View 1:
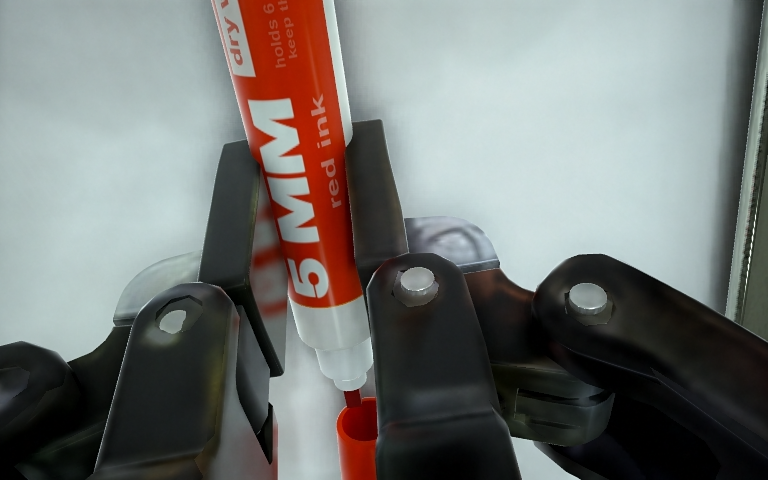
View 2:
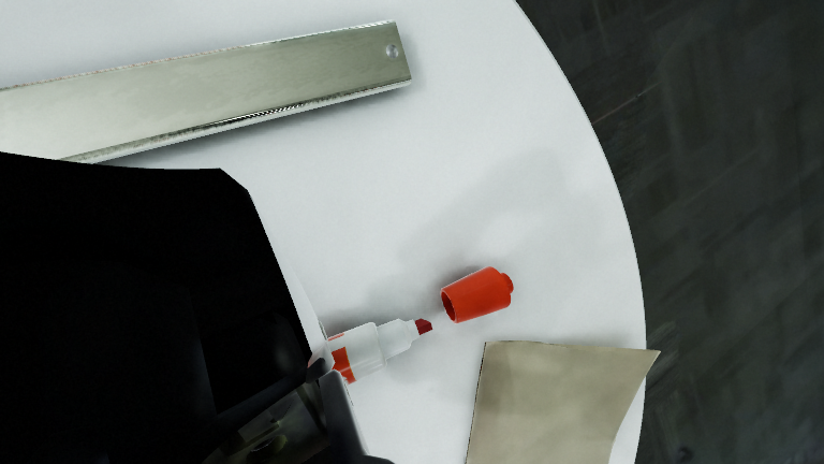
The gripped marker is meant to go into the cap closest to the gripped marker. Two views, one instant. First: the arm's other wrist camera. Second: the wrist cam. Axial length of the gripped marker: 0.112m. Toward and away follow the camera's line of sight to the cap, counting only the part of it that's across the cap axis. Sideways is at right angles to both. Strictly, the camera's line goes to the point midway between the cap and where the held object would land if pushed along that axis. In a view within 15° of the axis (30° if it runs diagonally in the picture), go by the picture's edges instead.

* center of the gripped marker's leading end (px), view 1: [354, 402]
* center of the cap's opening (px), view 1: [368, 420]
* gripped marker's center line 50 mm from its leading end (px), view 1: [311, 193]
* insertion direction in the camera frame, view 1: [0.12, 0.85, 0.51]
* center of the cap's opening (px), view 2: [448, 306]
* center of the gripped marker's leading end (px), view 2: [430, 323]
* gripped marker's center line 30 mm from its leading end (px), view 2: [353, 356]
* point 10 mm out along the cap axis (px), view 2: [425, 315]
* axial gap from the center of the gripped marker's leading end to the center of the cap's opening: 9.9 mm
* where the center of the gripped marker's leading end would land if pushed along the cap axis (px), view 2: [453, 314]
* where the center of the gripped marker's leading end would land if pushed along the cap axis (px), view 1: [360, 434]
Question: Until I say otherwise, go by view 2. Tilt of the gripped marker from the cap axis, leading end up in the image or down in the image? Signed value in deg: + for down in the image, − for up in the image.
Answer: 0
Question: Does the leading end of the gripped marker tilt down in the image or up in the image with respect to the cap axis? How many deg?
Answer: 0°
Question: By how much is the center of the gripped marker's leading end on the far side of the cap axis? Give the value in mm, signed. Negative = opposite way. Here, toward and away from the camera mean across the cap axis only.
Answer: -2.2
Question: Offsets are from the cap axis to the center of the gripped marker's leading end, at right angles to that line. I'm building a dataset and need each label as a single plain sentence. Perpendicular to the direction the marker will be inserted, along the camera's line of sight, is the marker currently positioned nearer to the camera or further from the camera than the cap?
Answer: It is positioned nearer to the camera.
